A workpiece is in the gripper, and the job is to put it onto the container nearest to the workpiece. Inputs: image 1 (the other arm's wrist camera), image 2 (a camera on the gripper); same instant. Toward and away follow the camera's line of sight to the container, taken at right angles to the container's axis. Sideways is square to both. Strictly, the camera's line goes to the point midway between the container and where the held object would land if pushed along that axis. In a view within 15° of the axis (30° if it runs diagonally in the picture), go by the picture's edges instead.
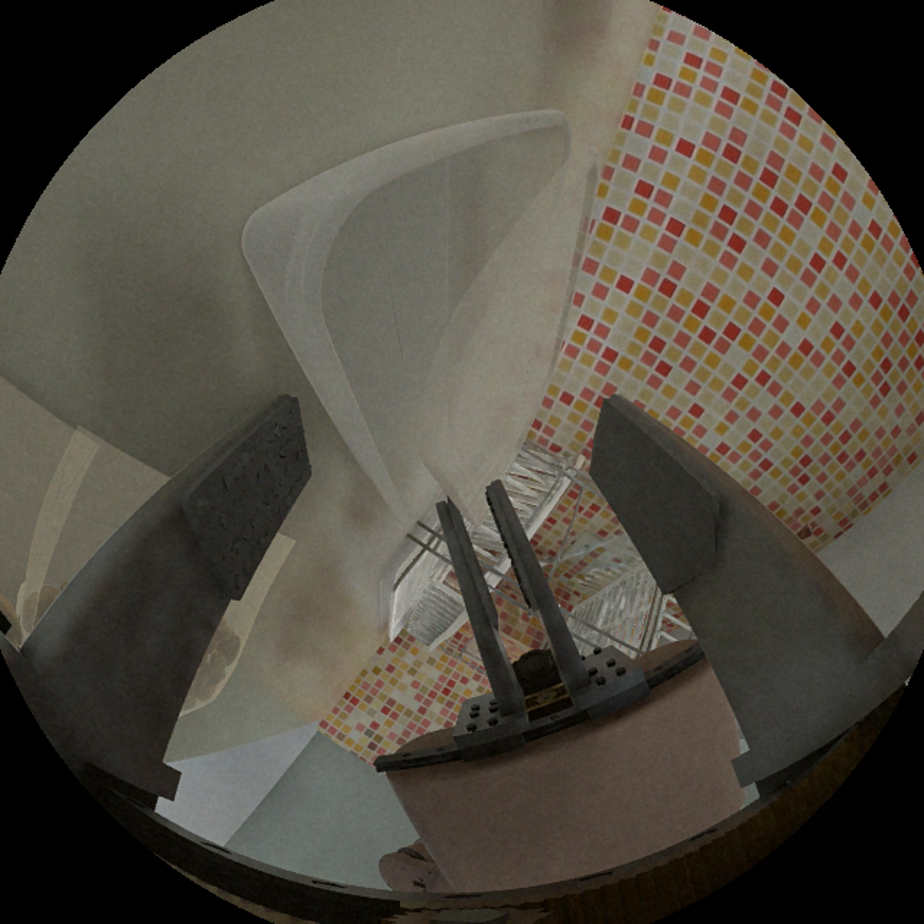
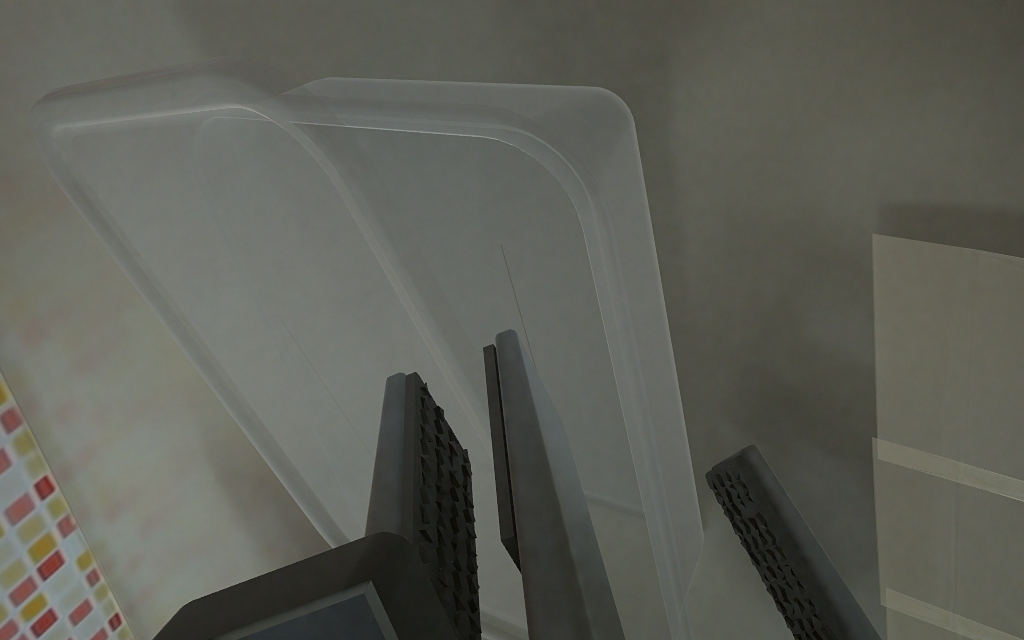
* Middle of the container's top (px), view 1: (476, 359)
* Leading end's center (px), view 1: (523, 379)
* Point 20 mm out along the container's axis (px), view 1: (524, 384)
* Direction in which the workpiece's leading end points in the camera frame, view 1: [-0.89, -0.41, 0.21]
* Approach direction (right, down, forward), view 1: [-0.85, -0.50, 0.17]
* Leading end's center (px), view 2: (343, 402)
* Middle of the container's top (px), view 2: (443, 417)
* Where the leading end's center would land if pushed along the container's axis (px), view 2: (385, 360)
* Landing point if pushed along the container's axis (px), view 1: (489, 362)
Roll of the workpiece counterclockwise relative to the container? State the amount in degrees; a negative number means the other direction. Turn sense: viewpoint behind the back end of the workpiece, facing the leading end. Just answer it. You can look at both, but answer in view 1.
+9.3
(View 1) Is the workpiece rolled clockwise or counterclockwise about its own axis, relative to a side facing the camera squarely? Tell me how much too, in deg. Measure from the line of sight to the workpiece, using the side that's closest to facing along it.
28.9° clockwise
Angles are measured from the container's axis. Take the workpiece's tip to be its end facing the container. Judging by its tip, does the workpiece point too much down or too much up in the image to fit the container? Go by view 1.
down
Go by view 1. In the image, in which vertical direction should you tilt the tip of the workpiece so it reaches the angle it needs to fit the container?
Up
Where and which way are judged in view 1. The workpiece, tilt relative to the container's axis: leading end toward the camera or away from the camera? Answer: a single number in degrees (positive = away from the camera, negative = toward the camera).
+0.5
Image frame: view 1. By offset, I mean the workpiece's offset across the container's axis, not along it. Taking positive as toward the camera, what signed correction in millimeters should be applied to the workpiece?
+20.0 mm
